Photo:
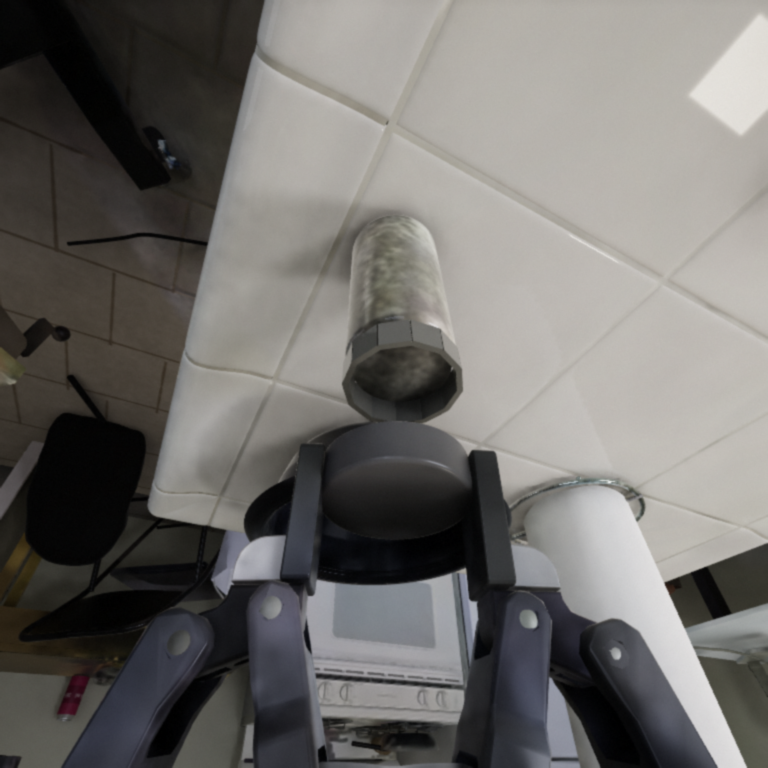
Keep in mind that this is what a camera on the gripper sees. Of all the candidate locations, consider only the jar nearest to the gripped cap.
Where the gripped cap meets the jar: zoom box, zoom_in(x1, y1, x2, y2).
zoom_in(250, 290, 520, 560)
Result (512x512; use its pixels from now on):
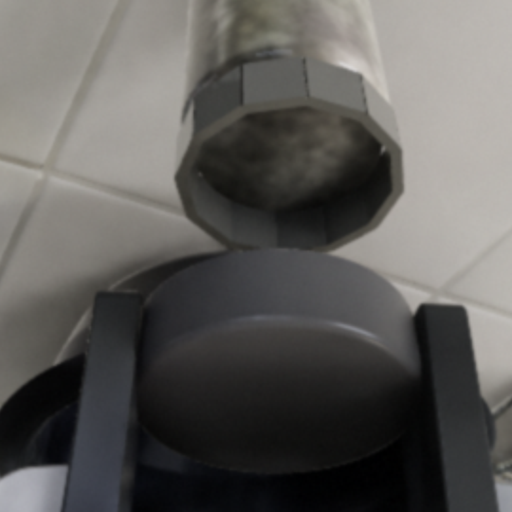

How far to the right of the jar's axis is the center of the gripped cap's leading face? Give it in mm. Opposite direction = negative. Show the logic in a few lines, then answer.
Leading end at (275, 336), jar at (290, 186)
Gap along the axis ≈ 22.2 mm
Pushed straight on, it lands at (270, 232)
Its miss has a component of 21.8 px to the left
Scale that way ≈ 5.65 px/mm
Offset = 21.8 / 5.65 = 3.9 mm
So: -3.9

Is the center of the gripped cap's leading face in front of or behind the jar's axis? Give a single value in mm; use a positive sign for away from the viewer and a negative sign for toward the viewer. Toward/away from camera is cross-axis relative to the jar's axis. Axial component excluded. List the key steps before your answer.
Leading end at (275, 336), jar at (290, 186)
Gap along the axis ≈ 22.2 mm
Pushed straight on, it lands at (270, 232)
Its miss has a component of 45.6 px away from the viewer
Scale that way ≈ 3.76 px/mm
Offset = 45.6 / 3.76 = 12.1 mm
So: 12.1

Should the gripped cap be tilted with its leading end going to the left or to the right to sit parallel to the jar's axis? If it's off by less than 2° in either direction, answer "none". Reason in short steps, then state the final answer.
Leading end at (275, 336)
10 mm back along its center line: (276, 390)
If it were straight, that would be at (277, 391)
The difference has a component of 1.0 px to the left
At about 6.44 px/mm, that's 1.0 / 6.44 = 0.2 mm
Its tail end leans asin(0.2 / 10) = 1° that way, so its leading end points to the right
So: none
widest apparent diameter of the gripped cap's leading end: 278 px
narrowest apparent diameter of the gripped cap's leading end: 159 px
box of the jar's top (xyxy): [175, 97, 404, 258]
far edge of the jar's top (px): (293, 258)
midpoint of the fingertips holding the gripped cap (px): (275, 316)
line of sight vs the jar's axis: 47°
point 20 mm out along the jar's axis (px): (296, 279)
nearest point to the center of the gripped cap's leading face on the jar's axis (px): (297, 291)
